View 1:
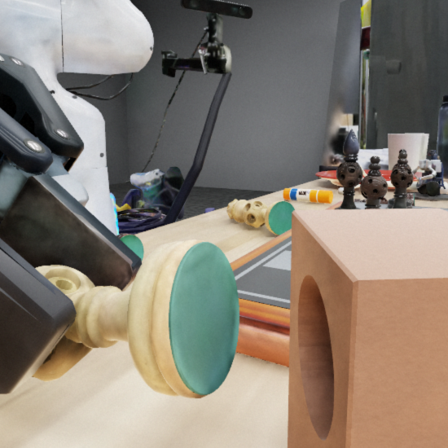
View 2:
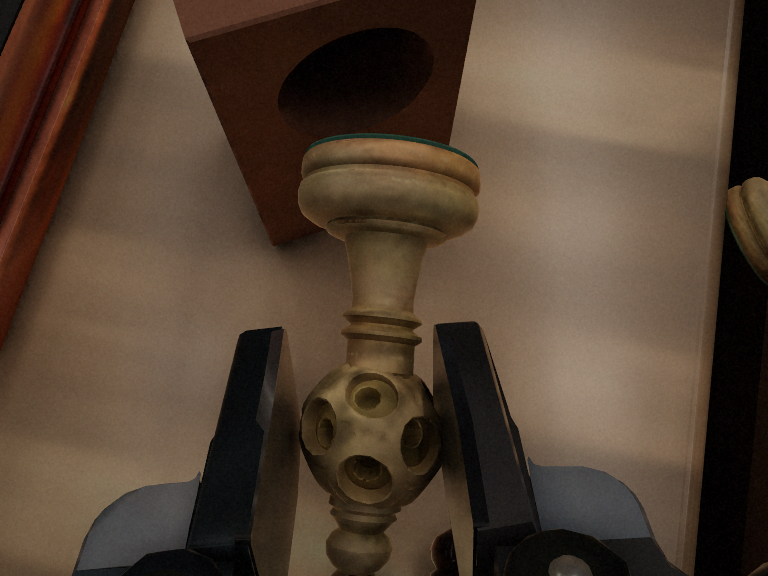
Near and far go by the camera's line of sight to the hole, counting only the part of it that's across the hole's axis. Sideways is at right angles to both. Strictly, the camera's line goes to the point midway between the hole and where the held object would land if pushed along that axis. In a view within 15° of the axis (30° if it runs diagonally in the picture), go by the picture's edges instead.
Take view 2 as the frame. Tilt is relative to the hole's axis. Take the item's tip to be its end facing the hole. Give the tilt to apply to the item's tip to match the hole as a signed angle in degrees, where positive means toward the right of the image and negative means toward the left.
-25°

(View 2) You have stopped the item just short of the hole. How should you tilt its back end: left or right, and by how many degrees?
Right, 25°

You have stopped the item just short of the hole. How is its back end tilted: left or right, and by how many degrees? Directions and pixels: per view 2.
Left, 25°

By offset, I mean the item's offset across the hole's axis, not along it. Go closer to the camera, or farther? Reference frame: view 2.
Farther.

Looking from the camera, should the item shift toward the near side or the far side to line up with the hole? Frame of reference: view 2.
Far side

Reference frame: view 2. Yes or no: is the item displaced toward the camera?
Yes

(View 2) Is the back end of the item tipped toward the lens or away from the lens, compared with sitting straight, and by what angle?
Away from the lens, 7°

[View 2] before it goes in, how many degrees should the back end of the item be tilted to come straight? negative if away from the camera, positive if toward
+7°
